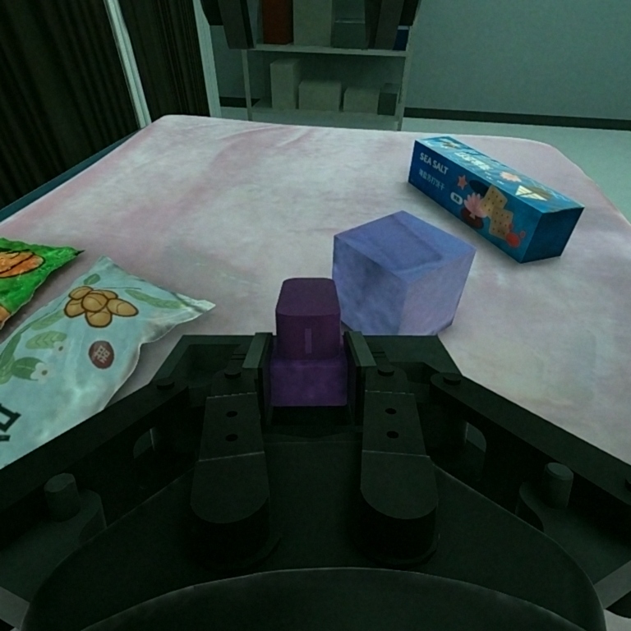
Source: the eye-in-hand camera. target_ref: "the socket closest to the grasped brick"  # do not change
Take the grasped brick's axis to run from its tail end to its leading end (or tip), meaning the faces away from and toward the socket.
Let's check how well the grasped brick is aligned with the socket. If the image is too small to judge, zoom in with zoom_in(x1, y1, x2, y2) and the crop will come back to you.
zoom_in(180, 240, 410, 470)
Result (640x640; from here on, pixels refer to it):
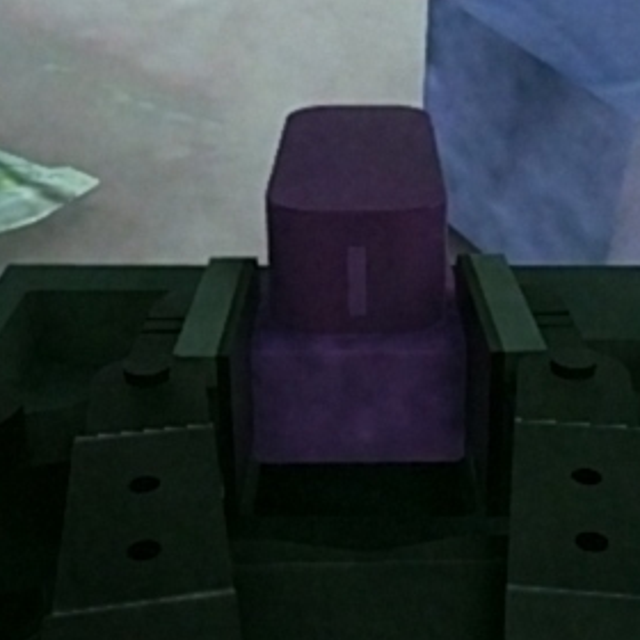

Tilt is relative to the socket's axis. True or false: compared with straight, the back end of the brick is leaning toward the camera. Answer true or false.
false

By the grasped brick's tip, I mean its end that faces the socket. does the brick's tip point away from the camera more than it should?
no

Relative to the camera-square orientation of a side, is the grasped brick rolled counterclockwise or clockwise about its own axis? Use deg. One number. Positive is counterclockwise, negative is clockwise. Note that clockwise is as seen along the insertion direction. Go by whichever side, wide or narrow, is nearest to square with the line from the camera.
-1

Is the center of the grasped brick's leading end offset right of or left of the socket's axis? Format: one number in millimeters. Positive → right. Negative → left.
0

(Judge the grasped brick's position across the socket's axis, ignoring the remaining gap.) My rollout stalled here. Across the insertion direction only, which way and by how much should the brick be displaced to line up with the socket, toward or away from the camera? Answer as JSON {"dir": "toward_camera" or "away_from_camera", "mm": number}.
{"dir": "toward_camera", "mm": 2}

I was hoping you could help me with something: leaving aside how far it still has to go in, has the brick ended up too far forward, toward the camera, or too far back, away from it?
back

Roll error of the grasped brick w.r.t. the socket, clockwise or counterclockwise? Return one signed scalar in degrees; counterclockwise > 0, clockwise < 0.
1

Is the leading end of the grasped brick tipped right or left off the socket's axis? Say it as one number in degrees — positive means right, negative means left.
0

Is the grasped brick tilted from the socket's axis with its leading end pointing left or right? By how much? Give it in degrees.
0°
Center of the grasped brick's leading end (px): [360, 358]
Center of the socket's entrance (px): [358, 383]
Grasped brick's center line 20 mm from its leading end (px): [358, 248]
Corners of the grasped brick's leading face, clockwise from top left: [284, 283], [437, 281], [464, 462], [252, 464]
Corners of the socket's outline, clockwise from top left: [274, 290], [449, 290], [477, 516], [231, 515]
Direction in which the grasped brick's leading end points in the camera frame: [0.01, 0.94, 0.34]
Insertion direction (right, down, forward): [0.00, 0.92, 0.40]
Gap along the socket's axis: 4 mm
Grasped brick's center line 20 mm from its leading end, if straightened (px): [359, 251]
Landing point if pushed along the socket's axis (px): [360, 377]
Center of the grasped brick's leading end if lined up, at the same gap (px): [358, 364]
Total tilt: 4°
